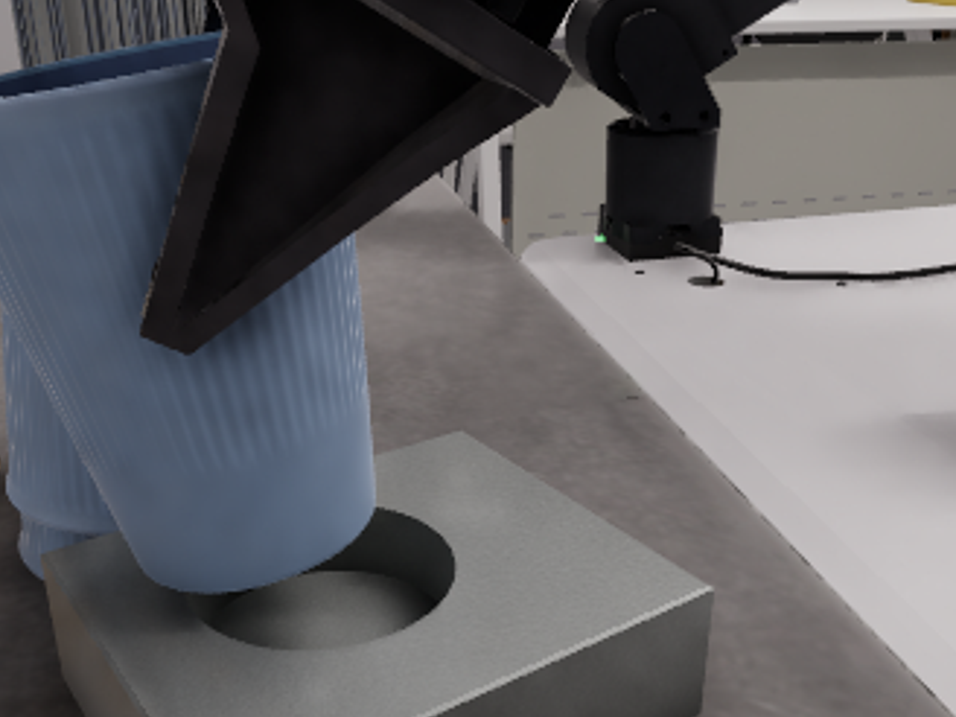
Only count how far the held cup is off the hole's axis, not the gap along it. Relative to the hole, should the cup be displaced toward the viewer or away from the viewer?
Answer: Toward the viewer

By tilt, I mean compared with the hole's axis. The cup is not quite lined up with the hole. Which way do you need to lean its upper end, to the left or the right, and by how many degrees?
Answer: To the right, 10°

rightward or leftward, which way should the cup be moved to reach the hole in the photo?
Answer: rightward

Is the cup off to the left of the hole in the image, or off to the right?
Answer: It's off to the left.

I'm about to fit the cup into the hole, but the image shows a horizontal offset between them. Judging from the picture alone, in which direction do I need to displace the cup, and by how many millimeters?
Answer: Right, 13.6 mm.
